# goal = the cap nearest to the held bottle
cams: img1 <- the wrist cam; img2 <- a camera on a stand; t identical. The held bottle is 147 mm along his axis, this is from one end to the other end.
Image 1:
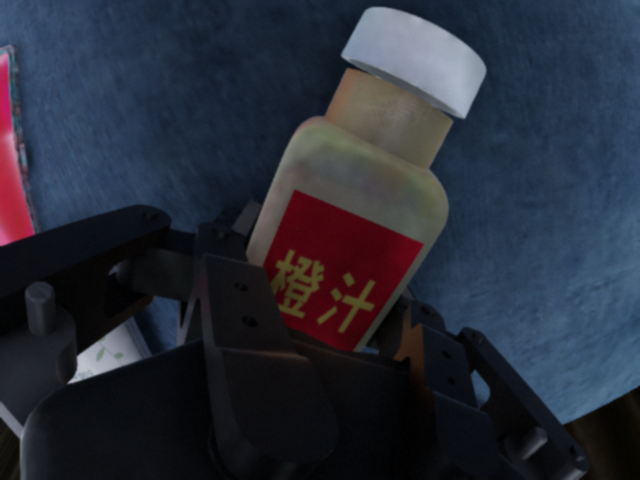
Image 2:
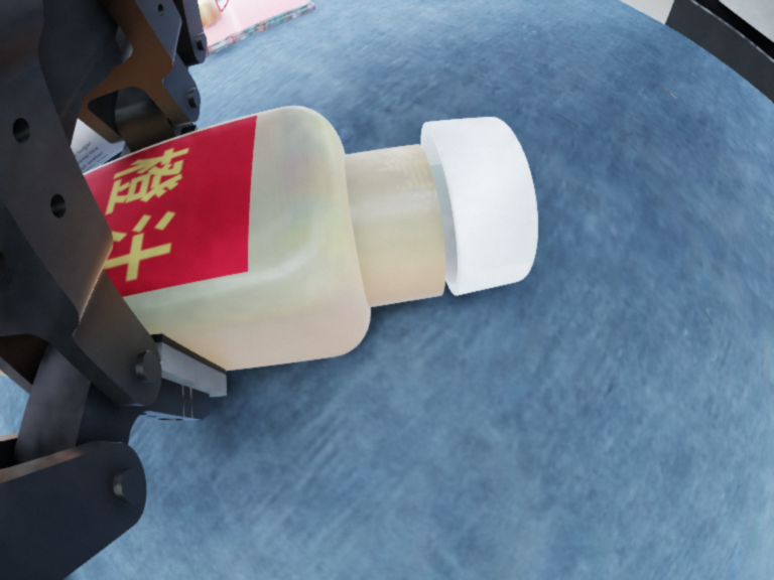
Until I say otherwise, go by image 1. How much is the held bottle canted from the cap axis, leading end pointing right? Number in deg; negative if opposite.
-1

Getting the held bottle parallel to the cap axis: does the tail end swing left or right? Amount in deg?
1 degree left

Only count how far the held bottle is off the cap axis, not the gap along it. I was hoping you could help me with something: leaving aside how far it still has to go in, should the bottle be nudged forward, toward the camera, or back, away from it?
forward

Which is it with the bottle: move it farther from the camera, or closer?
Move it closer to the camera, 2.6 mm.

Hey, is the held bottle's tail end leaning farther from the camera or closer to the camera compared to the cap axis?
closer
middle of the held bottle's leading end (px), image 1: [400, 94]
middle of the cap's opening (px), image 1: [403, 85]
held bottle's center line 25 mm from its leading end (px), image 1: [364, 167]
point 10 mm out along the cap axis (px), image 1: [388, 115]
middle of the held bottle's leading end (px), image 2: [427, 220]
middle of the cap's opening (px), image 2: [438, 209]
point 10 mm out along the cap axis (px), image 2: [394, 216]
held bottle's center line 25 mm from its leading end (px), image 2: [319, 237]
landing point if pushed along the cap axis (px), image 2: [439, 218]
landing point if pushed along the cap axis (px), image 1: [404, 86]

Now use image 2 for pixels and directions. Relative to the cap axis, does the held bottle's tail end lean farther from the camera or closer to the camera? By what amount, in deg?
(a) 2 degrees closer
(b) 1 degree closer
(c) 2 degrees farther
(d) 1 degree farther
a

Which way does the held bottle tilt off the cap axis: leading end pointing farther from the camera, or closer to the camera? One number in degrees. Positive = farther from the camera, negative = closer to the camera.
2
